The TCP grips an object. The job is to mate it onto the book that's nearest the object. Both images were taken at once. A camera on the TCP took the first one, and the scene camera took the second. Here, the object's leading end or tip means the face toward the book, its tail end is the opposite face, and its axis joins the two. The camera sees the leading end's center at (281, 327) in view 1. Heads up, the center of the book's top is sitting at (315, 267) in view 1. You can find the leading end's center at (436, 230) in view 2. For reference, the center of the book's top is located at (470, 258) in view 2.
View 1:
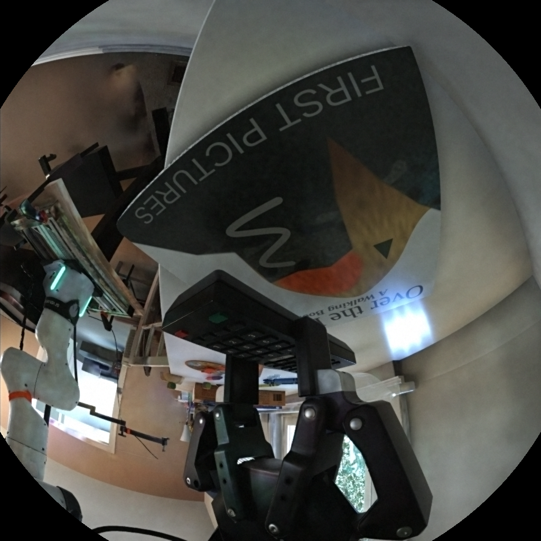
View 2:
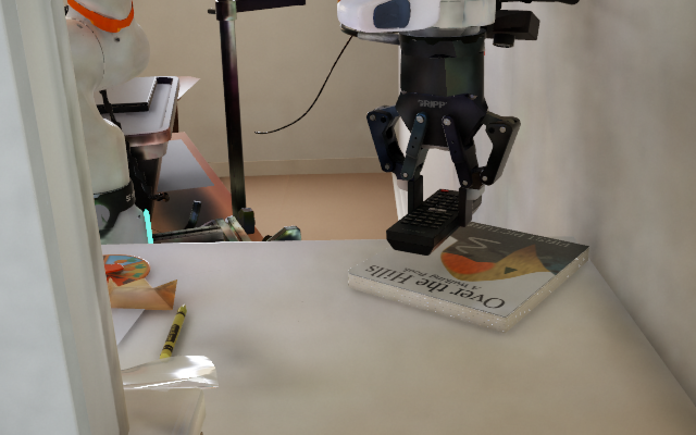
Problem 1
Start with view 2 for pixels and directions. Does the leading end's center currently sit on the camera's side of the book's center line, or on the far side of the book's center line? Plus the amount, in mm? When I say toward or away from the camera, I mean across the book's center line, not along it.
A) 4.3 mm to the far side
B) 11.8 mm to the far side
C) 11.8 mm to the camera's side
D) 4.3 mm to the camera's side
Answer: A

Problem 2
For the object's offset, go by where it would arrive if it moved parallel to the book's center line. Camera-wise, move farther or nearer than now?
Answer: Nearer

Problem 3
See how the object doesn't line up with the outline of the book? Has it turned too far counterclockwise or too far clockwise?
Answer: counterclockwise

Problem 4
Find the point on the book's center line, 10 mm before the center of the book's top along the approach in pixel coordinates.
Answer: (471, 248)

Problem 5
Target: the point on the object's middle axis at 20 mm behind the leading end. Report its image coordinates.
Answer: (436, 210)

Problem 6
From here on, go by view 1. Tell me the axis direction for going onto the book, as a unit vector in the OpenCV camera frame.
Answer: [0.01, -0.78, 0.63]

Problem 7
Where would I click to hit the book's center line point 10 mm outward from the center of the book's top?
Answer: (317, 280)

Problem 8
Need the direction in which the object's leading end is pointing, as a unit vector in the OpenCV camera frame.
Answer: [-0.01, -0.78, 0.63]

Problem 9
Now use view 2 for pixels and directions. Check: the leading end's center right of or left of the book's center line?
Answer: Left

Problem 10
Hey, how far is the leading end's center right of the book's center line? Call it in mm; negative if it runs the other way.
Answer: -32.3

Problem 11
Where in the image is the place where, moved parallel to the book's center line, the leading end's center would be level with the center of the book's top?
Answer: (436, 255)

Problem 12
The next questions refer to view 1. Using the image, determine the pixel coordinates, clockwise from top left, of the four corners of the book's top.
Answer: (111, 226), (411, 44), (432, 294), (274, 340)

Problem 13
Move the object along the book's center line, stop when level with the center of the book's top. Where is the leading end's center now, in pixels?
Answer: (280, 291)

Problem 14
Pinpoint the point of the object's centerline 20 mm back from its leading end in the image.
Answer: (282, 358)

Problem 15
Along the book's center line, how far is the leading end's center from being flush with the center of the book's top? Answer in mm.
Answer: 26.0 mm

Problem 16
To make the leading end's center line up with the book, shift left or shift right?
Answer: Right

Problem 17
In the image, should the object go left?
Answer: No
